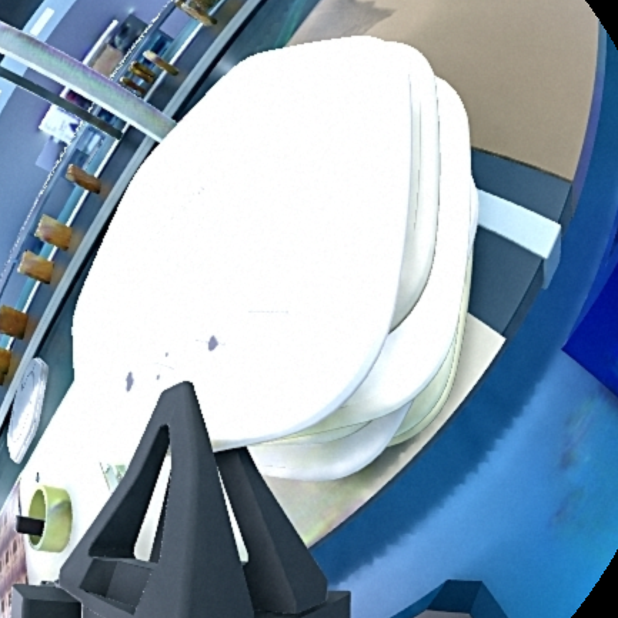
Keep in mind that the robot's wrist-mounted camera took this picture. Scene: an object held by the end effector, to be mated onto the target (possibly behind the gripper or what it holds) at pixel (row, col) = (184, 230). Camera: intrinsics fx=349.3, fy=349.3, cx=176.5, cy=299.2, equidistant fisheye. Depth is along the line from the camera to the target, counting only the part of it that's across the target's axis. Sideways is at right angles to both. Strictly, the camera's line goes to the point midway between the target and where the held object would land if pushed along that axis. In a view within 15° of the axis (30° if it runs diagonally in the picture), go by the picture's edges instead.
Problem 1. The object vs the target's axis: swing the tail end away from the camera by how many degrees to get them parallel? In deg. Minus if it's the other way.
-0.7
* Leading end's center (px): (190, 221)
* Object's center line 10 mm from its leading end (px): (176, 212)
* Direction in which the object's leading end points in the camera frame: [0.79, 0.39, 0.48]
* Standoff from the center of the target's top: 15.8 mm
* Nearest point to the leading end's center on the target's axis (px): (211, 169)
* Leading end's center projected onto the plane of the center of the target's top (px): (212, 234)
